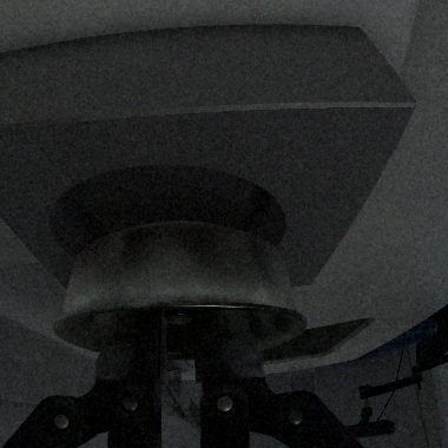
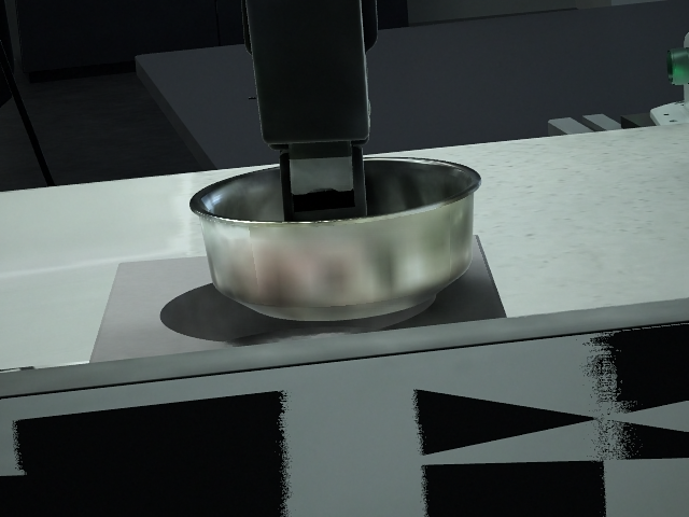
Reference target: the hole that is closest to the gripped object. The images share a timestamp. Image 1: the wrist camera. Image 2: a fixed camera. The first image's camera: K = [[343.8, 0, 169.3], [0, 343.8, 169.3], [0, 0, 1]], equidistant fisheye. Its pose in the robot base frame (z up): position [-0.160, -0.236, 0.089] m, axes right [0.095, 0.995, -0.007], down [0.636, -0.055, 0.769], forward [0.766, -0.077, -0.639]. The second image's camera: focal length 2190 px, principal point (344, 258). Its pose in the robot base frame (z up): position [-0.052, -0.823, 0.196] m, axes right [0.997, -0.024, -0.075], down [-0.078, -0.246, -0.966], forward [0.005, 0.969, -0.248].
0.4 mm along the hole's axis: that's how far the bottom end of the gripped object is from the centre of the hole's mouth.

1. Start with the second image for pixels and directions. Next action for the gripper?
Move the gripped object 13 mm left and 3 mm closer to the camera. Then guide it straight in.
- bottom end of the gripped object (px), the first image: (178, 258)
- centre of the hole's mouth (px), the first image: (167, 241)
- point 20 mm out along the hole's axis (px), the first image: (166, 300)
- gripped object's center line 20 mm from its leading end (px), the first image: (179, 313)
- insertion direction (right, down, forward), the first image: [0.01, -0.77, 0.64]
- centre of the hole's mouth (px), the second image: (298, 302)
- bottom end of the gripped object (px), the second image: (344, 295)
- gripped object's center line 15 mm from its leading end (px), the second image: (339, 242)
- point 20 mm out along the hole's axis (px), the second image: (292, 231)
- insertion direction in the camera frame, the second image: [0.07, 0.97, 0.25]
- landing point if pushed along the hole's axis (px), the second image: (344, 296)
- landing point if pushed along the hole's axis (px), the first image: (178, 257)
